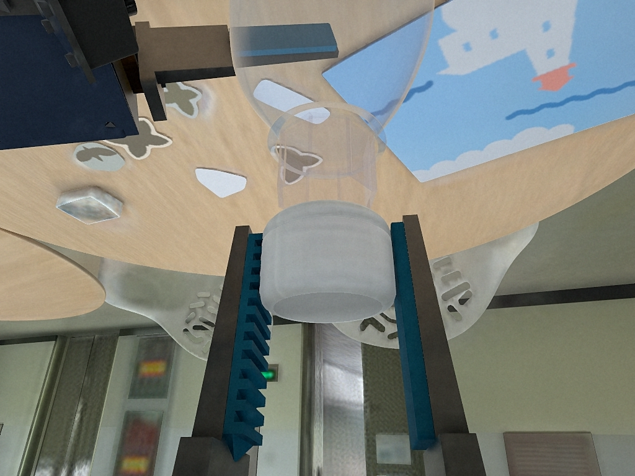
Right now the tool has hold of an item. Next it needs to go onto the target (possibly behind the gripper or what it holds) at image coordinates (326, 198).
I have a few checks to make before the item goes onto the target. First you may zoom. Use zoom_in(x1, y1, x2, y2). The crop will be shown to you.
zoom_in(230, 120, 440, 330)
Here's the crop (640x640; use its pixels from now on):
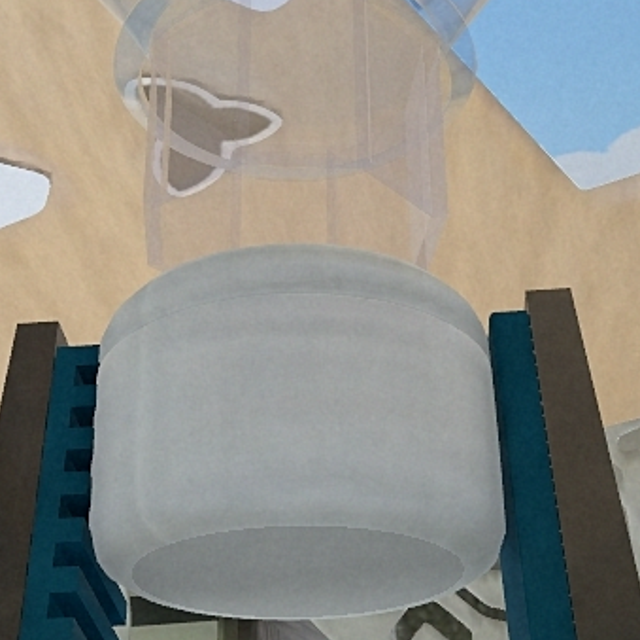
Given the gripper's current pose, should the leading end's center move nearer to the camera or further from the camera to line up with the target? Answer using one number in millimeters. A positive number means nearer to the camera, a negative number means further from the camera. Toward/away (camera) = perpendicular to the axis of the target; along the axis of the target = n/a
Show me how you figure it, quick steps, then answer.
Leading end at (292, 330), target at (292, 240)
Gap along the axis ≈ 7.8 mm
Pushed straight on, it lands at (292, 251)
Its miss has a component of 11.2 px further from the camera
Scale that way ≈ 5.75 px/mm
Offset = 11.2 / 5.75 = 1.9 mm
So: 1.9
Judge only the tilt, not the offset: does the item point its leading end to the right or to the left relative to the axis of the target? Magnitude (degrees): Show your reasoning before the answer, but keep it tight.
Leading end at (292, 330)
20 mm back along its center line: (296, 555)
If it were straight, that would be at (292, 556)
The difference has a component of 4.7 px to the right
At about 12.6 px/mm, that's 4.7 / 12.6 = 0.4 mm
Its tail end leans asin(0.4 / 20) = 1° that way, so its leading end points to the left
So: 1° left
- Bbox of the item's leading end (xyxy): [109, 233, 477, 403]
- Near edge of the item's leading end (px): (292, 233)
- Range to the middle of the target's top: 10.7 cm
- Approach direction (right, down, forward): [0.01, -0.91, 0.42]
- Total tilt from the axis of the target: 1°
